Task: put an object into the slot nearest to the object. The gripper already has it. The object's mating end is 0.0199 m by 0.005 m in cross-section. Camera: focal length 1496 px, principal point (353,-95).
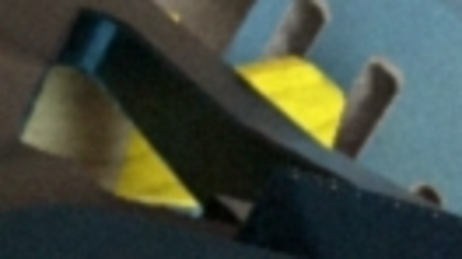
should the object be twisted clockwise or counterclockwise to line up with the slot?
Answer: clockwise
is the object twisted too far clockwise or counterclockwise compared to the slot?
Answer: counterclockwise
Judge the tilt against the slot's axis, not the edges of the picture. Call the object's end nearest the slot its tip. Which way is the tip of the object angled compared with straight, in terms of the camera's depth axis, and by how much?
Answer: Toward the camera, 4.3°
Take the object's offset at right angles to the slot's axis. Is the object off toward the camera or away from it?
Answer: away
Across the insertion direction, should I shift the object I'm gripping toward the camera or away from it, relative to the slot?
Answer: I should shift it toward the camera.
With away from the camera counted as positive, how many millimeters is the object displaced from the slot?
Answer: 1.7 mm
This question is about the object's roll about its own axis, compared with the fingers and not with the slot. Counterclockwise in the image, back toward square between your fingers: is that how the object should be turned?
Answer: No
